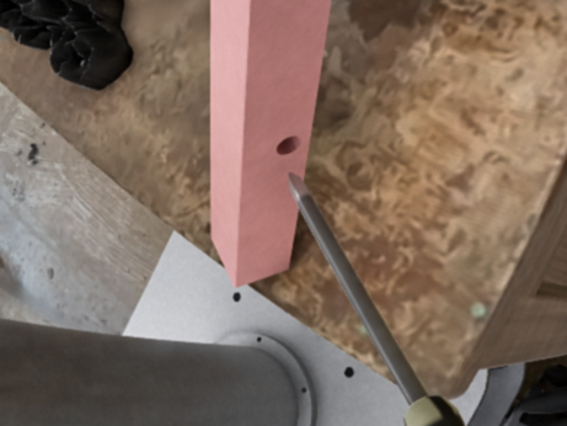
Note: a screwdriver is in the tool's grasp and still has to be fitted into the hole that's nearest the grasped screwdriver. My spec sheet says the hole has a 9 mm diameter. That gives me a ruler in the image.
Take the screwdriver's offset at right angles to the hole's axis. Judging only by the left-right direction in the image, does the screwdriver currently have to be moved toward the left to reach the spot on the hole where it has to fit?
No
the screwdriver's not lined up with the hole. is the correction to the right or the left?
to the right
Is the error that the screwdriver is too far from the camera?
Yes
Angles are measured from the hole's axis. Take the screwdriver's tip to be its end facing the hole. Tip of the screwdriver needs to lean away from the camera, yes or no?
No
